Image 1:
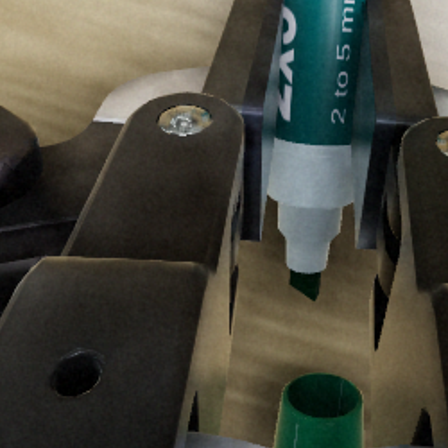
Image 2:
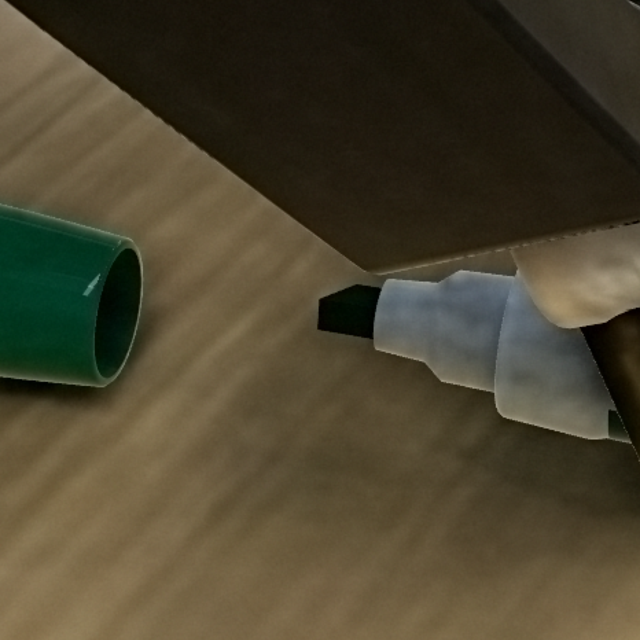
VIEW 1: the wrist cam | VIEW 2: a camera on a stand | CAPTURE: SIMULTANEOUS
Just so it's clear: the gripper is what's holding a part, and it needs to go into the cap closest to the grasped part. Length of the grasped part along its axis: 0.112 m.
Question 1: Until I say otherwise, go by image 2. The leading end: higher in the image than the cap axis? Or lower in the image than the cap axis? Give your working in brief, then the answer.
Leading end at [322, 308], cap at [118, 313]
Gap along the axis ≈ 20.7 mm
Pushed straight in, it lands at [130, 273]
Its miss has a component of 41.2 px up in the image
Scale that way ≈ 9.68 px/mm
Offset = 41.2 / 9.68 = 4.3 mm
Answer: higher

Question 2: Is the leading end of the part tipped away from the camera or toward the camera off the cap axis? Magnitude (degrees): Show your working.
If it were straight, the part would be seen about 77° from end-on
It's seen about 76° from end-on
Its tail end leans 77 - 76 = 1° toward the camera, so its leading end points away from the camera
Answer: away, 1°

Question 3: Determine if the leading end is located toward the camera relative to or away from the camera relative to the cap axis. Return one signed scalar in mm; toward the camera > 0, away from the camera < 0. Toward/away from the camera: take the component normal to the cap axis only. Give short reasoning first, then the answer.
Image 2: leading end at [322, 308], cap at [118, 313]
Image 1: leading end at [309, 296], cap at [322, 395]
Let g be the gap along the axis, d the offset away from image 2's camera, and s the offset downward in image 2
s ≈ -4.3 mm
In image 2 it looks 20.2 mm out along the axis: 0.95 g + 0.3 d = 20.2
In image 1 it looks -3.8 mm across the axis (right is positive): -0.81 d + 0.59 s = -3.8
Solving: g = 20.8 mm, d = 1.6 mm
Answer: -1.6

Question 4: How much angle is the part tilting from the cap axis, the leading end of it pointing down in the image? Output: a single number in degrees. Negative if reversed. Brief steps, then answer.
Leading end at [322, 308]
20 mm back along its center line: [519, 341]
If it were straight, that would be at [519, 344]
The difference has a component of 2.4 px up in the image
At about 10.22 px/mm, that's 2.4 / 10.22 = 0.2 mm
Its tail end leans asin(0.2 / 20) = 1° that way, so its leading end points down in the image
Answer: +1

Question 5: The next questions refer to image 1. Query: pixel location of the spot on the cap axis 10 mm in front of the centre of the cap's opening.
[326, 345]

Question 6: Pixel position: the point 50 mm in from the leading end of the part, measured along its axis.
[330, 21]

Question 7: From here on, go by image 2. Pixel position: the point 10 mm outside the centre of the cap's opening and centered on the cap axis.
[210, 330]

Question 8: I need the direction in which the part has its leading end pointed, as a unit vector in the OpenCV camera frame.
[-0.93, -0.16, 0.33]

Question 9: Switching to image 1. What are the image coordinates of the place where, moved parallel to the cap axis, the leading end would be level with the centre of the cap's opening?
[301, 401]
